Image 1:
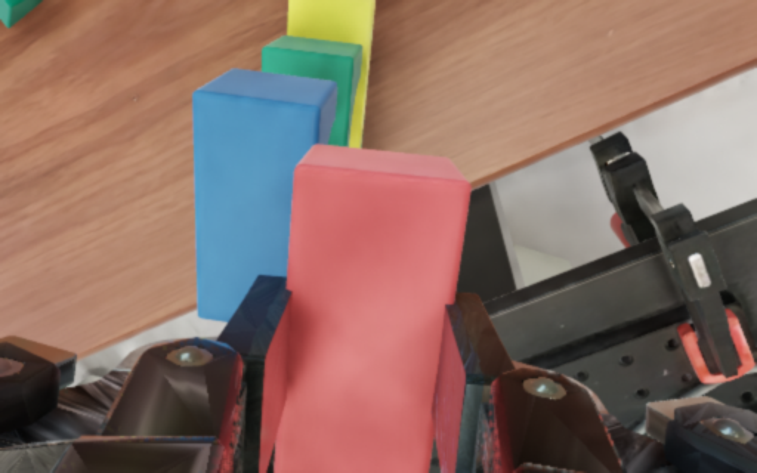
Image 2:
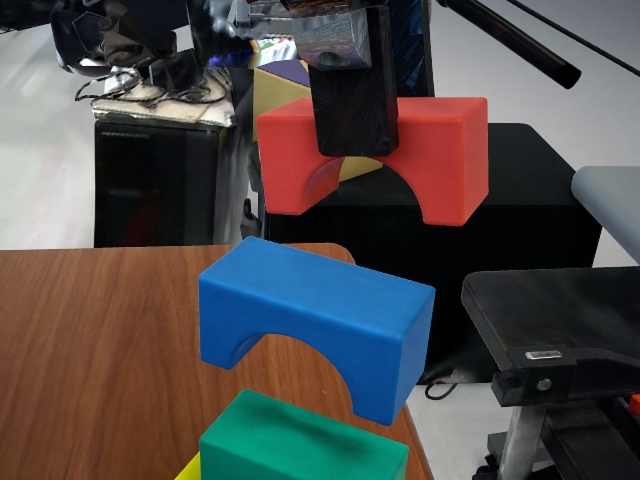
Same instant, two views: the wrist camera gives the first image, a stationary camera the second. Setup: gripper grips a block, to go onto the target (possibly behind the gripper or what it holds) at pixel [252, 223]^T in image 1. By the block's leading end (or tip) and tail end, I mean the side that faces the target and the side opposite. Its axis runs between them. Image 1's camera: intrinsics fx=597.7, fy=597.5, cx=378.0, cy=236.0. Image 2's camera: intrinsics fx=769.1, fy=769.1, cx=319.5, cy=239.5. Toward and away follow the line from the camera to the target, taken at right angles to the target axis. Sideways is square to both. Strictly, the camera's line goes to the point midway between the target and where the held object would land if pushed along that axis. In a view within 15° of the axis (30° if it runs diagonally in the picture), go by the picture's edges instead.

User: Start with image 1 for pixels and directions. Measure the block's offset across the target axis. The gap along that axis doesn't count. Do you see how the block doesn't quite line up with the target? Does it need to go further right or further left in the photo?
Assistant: It needs to go further left.

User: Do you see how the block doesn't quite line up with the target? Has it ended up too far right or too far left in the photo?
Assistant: It's ended up too far right.

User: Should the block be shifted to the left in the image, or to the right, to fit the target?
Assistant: It should be shifted to the left.

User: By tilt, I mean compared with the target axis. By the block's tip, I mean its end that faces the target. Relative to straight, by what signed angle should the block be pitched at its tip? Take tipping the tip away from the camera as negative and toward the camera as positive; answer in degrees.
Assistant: +10.9°
